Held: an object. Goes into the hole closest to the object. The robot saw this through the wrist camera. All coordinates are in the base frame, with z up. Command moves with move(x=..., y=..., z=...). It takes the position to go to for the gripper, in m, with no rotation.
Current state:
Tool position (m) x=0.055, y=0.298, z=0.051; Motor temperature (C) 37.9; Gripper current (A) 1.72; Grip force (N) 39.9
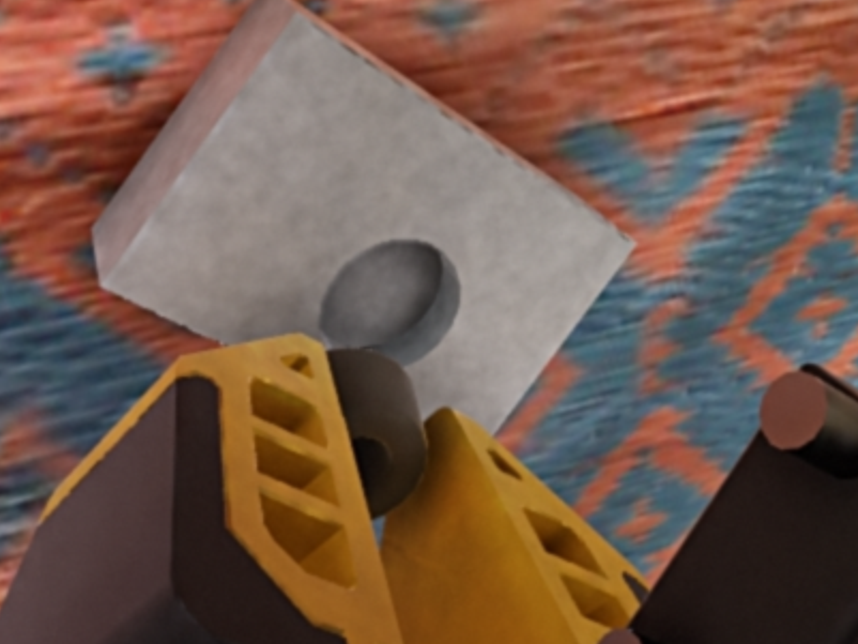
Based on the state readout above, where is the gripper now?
x=0.055, y=0.298, z=0.051

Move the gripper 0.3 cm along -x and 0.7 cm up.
move(x=0.052, y=0.298, z=0.058)

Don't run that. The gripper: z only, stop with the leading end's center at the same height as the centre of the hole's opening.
move(x=0.055, y=0.298, z=0.039)
